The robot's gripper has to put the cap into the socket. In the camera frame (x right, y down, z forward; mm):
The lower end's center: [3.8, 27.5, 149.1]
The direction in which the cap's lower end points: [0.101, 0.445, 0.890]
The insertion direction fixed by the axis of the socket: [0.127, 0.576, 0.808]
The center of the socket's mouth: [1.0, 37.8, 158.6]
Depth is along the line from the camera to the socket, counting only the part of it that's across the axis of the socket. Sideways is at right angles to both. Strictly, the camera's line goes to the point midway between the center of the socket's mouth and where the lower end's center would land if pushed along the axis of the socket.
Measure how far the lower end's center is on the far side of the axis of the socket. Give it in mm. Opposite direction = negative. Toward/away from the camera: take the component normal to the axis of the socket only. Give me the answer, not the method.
1.6
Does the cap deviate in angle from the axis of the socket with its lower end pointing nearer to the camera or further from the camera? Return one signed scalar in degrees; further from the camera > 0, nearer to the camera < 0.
9
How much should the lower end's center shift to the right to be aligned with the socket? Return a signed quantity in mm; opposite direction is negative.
-5.1
